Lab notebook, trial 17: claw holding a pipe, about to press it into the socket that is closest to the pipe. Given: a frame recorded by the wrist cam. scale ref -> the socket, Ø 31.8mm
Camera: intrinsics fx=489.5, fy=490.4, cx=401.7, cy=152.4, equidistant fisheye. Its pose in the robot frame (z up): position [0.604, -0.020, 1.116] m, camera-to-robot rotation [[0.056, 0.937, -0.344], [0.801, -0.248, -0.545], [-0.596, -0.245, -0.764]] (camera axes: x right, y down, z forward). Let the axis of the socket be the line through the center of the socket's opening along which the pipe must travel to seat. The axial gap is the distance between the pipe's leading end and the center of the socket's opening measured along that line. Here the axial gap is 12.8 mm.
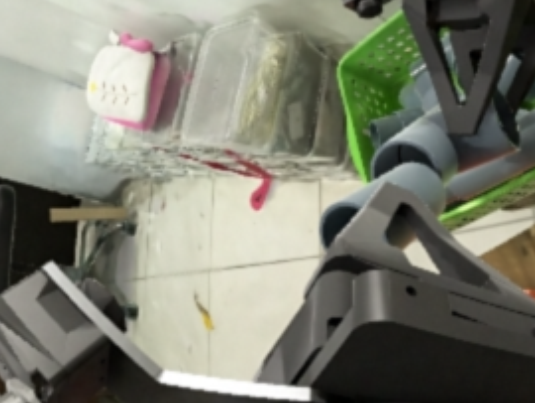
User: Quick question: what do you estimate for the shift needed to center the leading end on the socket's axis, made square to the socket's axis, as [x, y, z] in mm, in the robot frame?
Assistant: [-5.0, -8.1, 4.7]
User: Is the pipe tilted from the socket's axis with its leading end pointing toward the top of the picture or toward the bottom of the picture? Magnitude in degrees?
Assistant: 3° down
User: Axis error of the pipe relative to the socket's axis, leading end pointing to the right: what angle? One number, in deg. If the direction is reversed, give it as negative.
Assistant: 5
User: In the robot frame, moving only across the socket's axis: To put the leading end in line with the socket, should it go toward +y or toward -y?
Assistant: -y
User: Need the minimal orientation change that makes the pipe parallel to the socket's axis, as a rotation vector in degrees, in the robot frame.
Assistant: [-3, 5, 2]
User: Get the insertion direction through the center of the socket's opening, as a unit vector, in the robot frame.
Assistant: [-0.57, -0.12, -0.82]
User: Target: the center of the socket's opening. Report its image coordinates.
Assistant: (405, 176)
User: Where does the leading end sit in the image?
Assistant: (416, 194)
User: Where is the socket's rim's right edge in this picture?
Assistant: (437, 180)
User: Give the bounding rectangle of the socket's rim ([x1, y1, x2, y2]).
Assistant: [374, 144, 437, 206]
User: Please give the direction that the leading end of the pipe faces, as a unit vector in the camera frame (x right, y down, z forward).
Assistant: [0.44, -0.23, 0.87]
